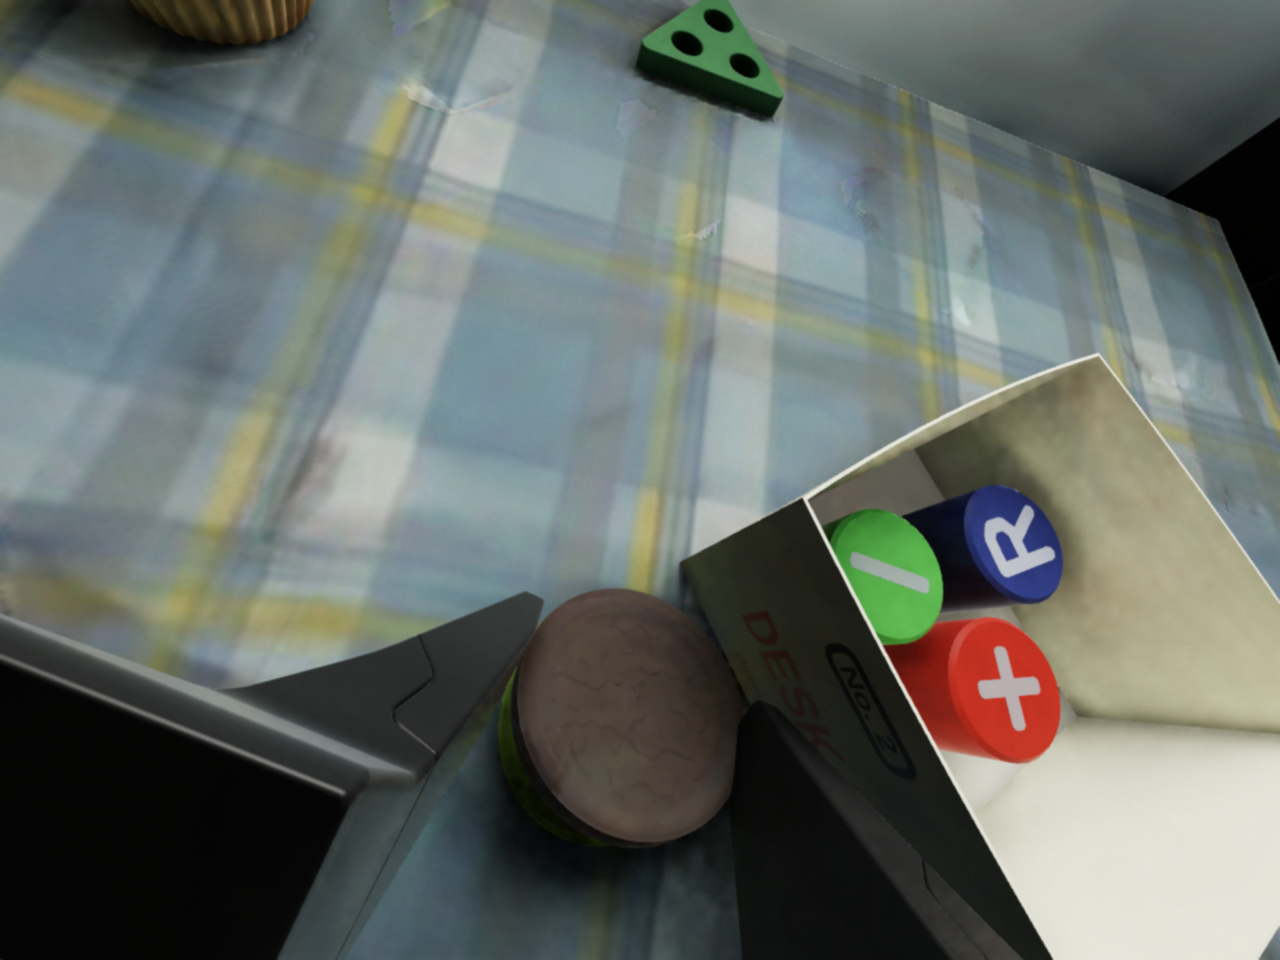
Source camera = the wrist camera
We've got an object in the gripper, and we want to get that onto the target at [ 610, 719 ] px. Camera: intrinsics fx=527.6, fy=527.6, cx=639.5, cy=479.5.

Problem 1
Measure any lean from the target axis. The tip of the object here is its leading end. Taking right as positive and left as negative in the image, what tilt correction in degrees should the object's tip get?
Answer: 9.2°
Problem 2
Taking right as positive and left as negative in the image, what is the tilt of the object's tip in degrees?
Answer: -9.2°
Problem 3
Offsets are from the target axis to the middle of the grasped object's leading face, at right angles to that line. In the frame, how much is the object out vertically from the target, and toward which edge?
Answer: 2.9 mm, toward the top edge
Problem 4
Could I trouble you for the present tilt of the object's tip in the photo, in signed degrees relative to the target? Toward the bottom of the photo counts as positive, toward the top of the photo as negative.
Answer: +23.0°
